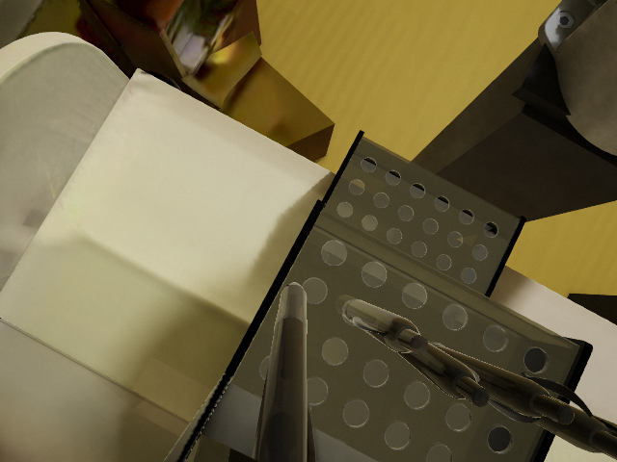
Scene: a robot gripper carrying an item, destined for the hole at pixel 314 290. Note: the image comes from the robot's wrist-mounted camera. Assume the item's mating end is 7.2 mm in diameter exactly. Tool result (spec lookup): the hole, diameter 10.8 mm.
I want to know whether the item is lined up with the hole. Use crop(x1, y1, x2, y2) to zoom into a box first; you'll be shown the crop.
crop(250, 230, 350, 330)
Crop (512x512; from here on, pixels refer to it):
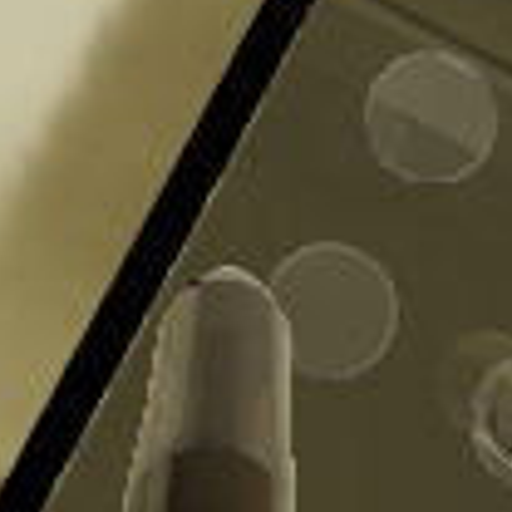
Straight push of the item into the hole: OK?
No. Tilt the item's tail end 15 degrees up in the image, pivoting on its leading end. Shift the item 8.9 mm right and 2.4 mm down in the image. Then slide it straight in.
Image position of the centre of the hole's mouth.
[331, 311]
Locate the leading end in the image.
[229, 283]
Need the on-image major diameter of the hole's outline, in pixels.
127
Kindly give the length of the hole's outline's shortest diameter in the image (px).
125
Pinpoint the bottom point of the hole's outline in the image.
[331, 375]
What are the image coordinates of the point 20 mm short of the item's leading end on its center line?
[222, 355]
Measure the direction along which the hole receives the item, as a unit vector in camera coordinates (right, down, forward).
[-0.04, 0.10, 0.99]
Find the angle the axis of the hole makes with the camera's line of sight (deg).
3
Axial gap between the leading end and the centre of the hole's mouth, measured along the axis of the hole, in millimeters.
Can't tell exactly from nearly end-on: probably 0 to 14 mm. A side view would help.
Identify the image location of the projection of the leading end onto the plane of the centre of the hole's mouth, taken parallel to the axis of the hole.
[228, 283]
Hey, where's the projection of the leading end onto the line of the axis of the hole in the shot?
[333, 312]
